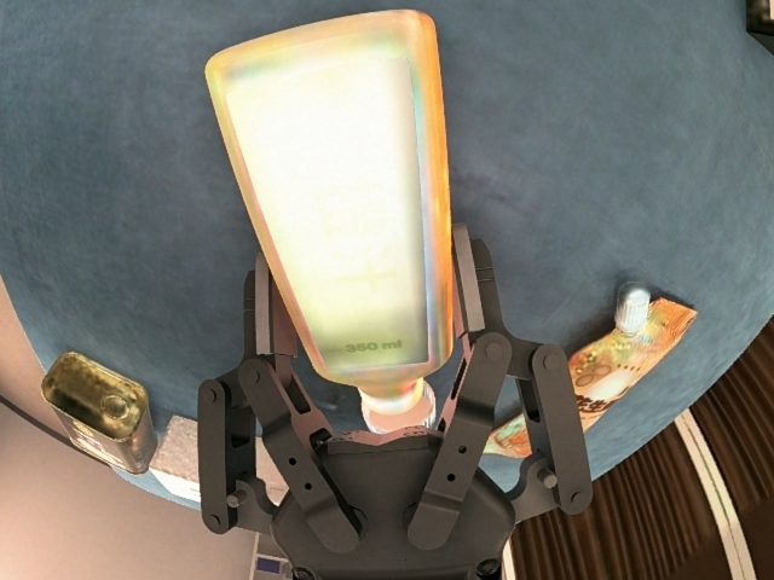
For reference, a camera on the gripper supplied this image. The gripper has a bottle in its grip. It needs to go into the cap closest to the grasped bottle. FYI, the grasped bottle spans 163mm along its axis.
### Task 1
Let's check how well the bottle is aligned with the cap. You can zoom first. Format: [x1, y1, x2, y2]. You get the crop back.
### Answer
[210, 200, 550, 540]
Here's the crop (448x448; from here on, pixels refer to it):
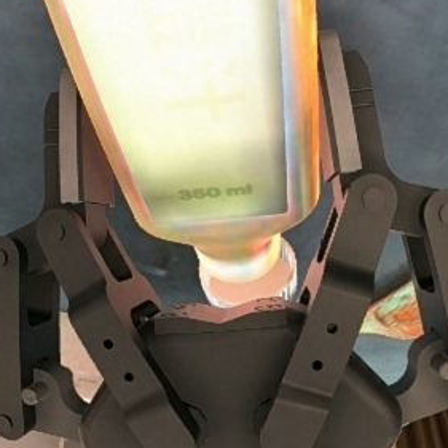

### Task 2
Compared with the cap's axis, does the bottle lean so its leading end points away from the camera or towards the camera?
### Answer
Away

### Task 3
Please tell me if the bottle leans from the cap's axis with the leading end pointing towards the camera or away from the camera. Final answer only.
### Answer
Away

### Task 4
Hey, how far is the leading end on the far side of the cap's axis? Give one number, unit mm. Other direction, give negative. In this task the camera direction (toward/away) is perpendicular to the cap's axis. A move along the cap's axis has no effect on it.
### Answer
3.8

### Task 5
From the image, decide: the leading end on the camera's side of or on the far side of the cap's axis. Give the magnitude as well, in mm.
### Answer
Far side, 3.8 mm

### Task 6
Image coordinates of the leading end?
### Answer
(239, 248)

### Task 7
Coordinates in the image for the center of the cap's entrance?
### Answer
(246, 264)

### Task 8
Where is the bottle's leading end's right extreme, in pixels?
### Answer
(279, 239)

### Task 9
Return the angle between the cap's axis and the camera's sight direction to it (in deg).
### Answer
34.5°

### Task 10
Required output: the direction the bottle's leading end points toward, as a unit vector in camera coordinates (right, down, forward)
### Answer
[0.13, 0.76, 0.63]

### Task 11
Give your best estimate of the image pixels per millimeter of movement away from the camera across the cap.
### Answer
2.0

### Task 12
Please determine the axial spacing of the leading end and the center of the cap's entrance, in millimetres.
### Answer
7.4 mm

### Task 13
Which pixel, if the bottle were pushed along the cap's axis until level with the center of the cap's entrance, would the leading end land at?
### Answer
(241, 258)
